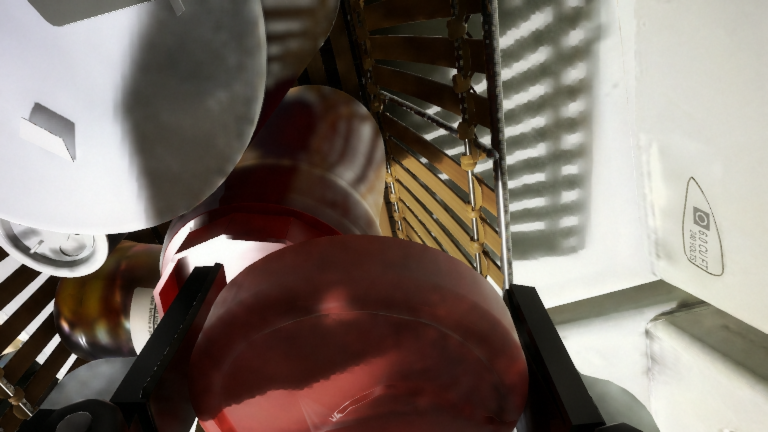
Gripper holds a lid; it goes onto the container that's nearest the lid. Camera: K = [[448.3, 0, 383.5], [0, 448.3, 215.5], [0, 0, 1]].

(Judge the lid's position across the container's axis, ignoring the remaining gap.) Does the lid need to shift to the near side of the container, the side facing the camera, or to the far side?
far
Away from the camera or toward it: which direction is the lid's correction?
Away from the camera.
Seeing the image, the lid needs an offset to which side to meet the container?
The left
